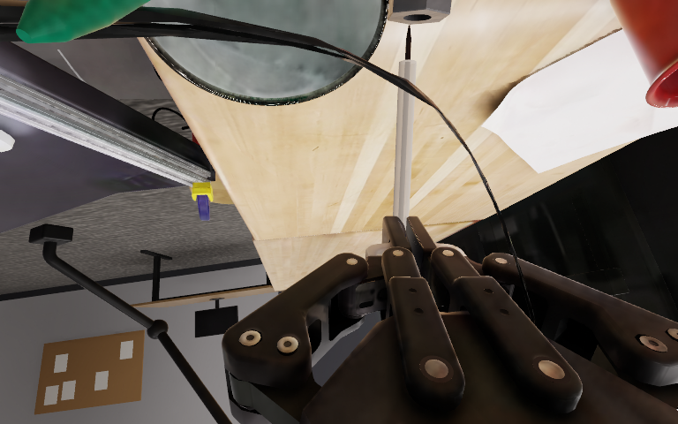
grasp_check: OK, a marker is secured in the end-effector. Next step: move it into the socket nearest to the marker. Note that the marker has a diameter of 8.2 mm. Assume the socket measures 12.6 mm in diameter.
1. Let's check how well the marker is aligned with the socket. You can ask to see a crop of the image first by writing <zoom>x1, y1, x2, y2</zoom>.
<zoom>350, 0, 450, 100</zoom>
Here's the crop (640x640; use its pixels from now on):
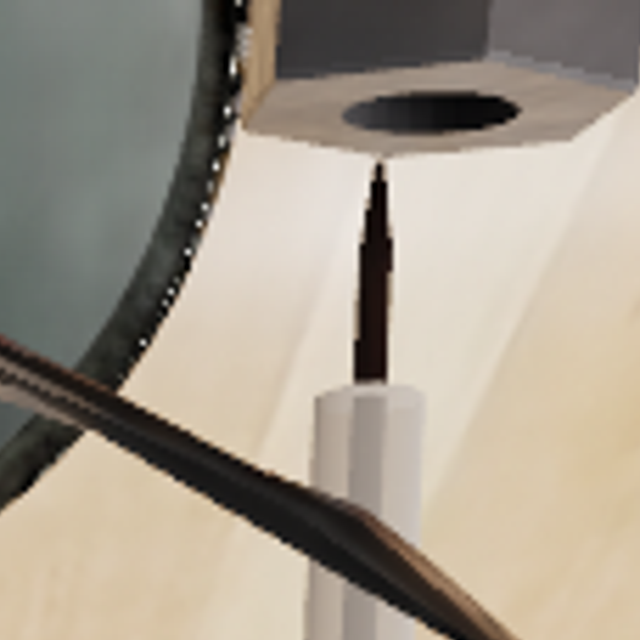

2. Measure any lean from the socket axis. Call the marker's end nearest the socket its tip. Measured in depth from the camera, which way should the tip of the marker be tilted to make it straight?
Toward the camera

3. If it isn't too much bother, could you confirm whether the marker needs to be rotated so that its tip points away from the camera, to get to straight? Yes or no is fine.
No

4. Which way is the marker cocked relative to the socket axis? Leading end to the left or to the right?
left

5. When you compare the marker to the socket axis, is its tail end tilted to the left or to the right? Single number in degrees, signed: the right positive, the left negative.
3

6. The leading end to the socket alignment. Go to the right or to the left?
right

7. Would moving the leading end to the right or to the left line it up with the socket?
right
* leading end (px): (379, 161)
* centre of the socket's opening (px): (429, 113)
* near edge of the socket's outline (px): (432, 91)
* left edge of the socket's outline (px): (340, 115)
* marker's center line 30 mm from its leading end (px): (360, 598)
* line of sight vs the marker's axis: 70°
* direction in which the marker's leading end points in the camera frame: [0.01, -0.98, -0.18]
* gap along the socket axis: 3 mm
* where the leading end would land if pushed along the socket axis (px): (382, 122)
